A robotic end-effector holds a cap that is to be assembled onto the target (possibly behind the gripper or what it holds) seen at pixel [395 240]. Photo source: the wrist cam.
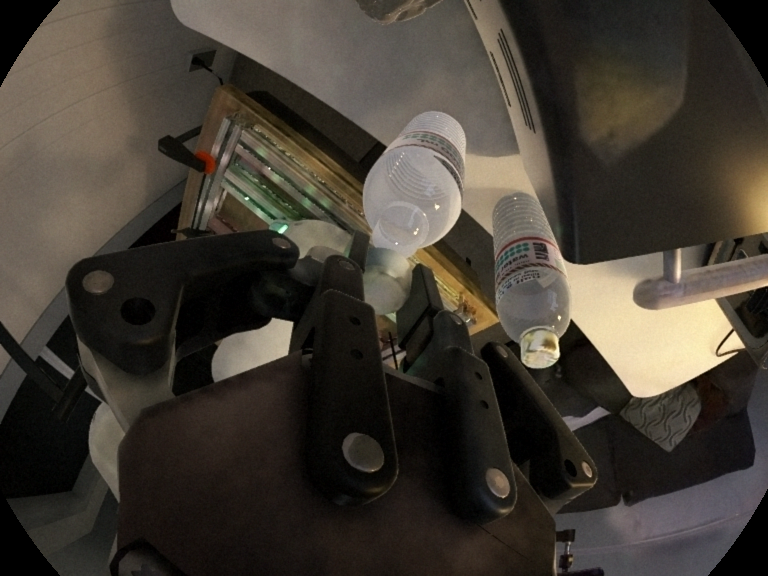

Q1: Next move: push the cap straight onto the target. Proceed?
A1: No. Tilt the cap's back end 4.5° left and 4.7° to the far side, pivoting on its leading end. Move the cap 1.7 mm to the near side. Then guide it straight on.
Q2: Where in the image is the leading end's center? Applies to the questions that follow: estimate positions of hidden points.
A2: (381, 273)
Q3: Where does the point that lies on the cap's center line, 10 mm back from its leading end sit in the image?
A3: (378, 287)
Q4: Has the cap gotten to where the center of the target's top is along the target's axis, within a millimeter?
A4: No
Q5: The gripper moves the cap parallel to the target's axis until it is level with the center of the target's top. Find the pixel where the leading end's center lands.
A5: (393, 242)
